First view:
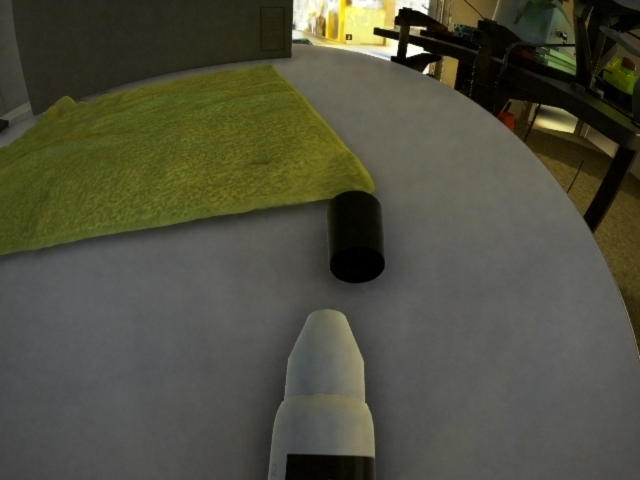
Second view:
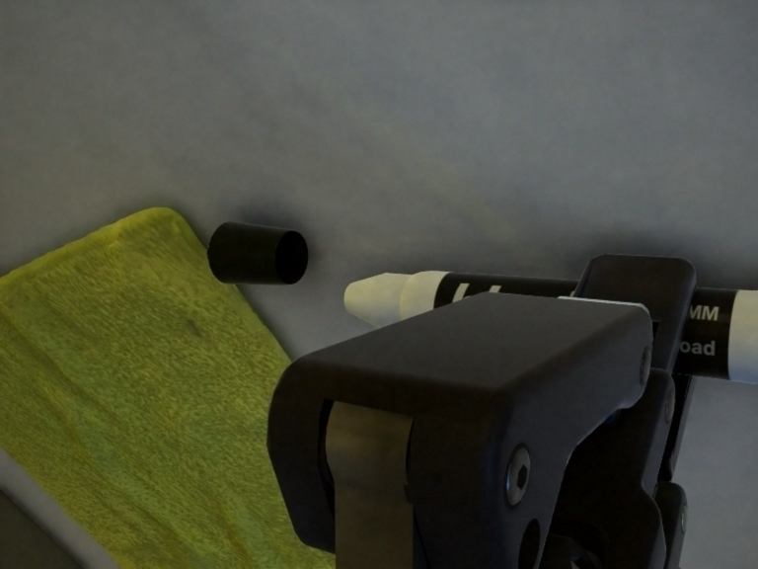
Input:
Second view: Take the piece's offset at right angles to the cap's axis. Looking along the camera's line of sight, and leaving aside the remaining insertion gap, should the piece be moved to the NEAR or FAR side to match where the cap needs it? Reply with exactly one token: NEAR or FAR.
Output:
NEAR
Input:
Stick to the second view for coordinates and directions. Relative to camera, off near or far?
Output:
Far
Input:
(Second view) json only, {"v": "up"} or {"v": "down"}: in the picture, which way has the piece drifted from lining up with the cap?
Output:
{"v": "down"}
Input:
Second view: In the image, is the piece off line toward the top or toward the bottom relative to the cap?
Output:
Toward the bottom
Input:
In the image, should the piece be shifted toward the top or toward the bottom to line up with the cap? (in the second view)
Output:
Toward the top
